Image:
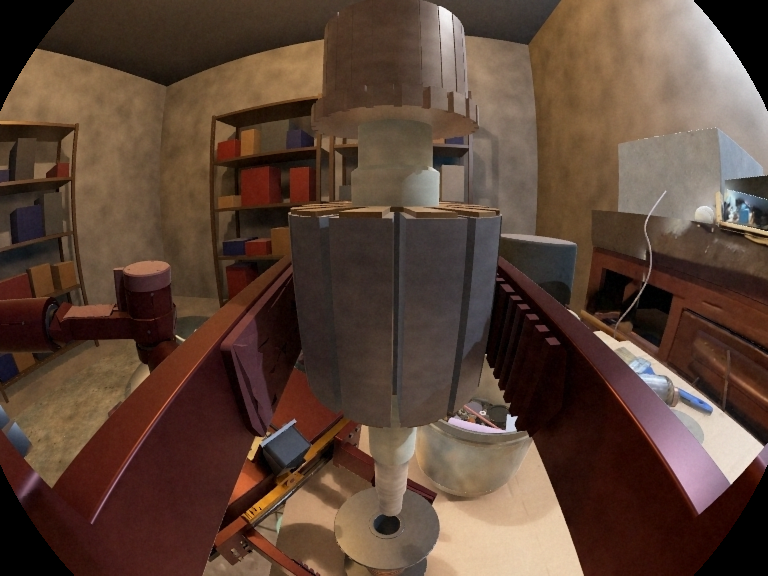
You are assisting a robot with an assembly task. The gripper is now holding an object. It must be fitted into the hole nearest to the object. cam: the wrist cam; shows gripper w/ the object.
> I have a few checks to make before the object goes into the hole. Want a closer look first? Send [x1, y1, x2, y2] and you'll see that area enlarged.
[320, 436, 460, 576]
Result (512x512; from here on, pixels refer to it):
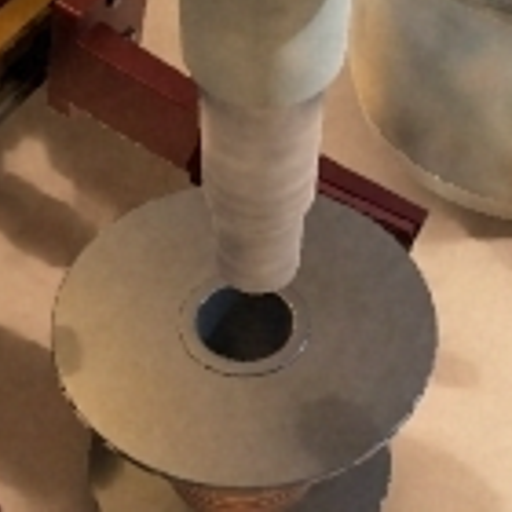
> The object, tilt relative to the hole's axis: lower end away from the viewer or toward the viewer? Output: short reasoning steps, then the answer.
Lower end at (257, 262)
30 mm back along its center line: (261, 133)
If it were straight, that would be at (262, 118)
The difference has a component of 14.6 px toward the viewer
At about 7.27 px/mm, that's 14.6 / 7.27 = 2.0 mm
Its upper end leans asin(2.0 / 30) = 4° that way, so its lower end points away from the viewer
Answer: away
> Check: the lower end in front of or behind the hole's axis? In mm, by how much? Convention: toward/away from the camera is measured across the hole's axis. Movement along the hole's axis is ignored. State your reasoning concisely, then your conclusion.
Lower end at (257, 262), hole at (244, 322)
Gap along the axis ≈ 29.5 mm
Pushed straight in, it lands at (253, 361)
Its miss has a component of 39.1 px toward the viewer
Scale that way ≈ 5.68 px/mm
Offset = 39.1 / 5.68 = 6.9 mm
Answer: 6.9 mm in front
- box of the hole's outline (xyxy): [196, 284, 293, 361]
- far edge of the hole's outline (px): (246, 284)
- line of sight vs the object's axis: 27 degrees
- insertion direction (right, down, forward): [0.00, 0.96, 0.27]
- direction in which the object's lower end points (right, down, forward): [0.00, 0.94, 0.33]
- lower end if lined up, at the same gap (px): (247, 218)
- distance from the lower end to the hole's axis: 7.0 mm
